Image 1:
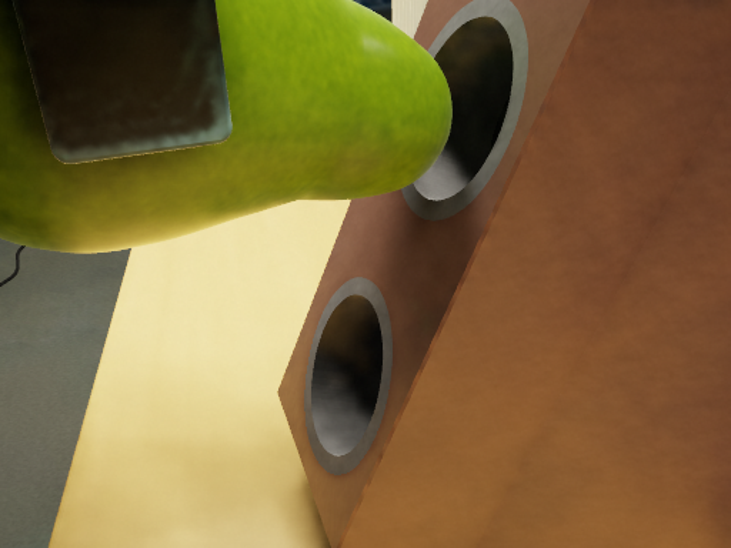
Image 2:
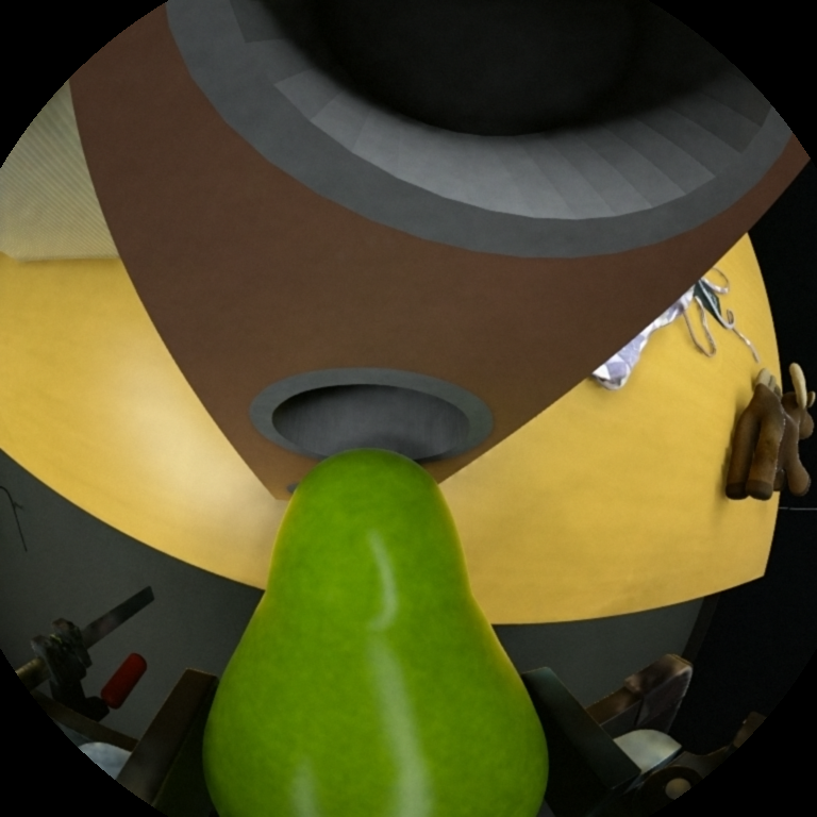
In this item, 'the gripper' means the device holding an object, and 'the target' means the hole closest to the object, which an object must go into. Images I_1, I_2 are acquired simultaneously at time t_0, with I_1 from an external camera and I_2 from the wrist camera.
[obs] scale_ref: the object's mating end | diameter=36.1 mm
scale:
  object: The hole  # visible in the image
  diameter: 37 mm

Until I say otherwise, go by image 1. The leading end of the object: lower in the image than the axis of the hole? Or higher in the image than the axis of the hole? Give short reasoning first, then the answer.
Leading end at (437, 129), hole at (455, 109)
Gap along the axis ≈ 2.3 mm
Pushed straight in, it lands at (447, 132)
Its miss has a component of 24.1 px toward the bottom of the picture
Scale that way ≈ 5.13 px/mm
Offset = 24.1 / 5.13 = 4.7 mm
Final answer: Lower
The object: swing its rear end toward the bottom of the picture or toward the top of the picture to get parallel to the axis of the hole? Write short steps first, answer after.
Leading end at (437, 129)
50 mm back along its center line: (187, 69)
If it were straight, that would be at (190, 52)
The difference has a component of 16.6 px toward the bottom of the picture
At about 5.97 px/mm, that's 16.6 / 5.97 = 2.8 mm
Its rear end leans asin(2.8 / 50) = 3° that way, so its leading end points toward the top of the picture
Final answer: Up
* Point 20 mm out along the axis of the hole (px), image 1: (366, 80)
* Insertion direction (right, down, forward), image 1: [0.88, 0.18, 0.43]
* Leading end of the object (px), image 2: (370, 453)
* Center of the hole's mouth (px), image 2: (370, 433)
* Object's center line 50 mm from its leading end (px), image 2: (372, 698)
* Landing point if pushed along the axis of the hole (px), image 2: (370, 442)
